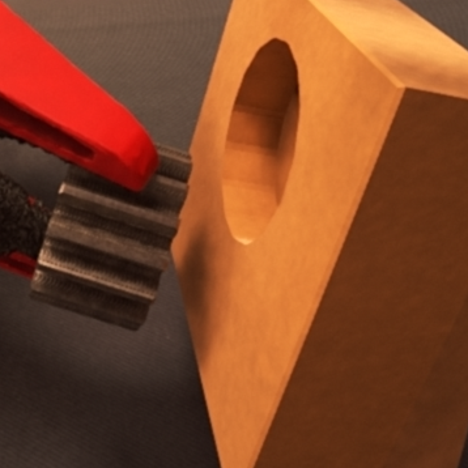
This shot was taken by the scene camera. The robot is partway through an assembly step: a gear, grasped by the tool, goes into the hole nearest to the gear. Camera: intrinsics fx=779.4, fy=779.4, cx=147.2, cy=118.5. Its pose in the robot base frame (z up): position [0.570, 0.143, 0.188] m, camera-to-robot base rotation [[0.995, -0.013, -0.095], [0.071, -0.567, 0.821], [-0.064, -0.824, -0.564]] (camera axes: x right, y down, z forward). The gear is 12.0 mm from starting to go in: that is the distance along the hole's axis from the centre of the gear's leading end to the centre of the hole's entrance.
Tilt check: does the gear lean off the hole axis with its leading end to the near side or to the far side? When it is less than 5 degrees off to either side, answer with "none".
Near side
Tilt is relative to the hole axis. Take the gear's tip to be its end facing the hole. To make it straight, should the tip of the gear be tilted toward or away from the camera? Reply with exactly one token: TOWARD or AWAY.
AWAY
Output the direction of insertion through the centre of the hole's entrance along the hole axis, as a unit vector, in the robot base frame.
[0.94, 0.13, -0.31]
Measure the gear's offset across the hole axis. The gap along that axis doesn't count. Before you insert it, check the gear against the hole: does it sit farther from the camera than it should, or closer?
Farther
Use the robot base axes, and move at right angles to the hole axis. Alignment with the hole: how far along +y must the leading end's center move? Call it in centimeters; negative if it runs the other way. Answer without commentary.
0.19
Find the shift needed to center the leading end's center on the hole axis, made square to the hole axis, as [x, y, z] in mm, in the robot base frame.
[9.4, 1.9, 29.6]
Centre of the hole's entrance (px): [256, 140]
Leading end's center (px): [164, 241]
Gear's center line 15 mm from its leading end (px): [102, 221]
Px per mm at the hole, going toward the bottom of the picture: 4.7
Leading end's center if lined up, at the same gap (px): [202, 130]
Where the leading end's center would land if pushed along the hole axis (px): [214, 248]
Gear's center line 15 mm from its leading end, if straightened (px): [100, 232]
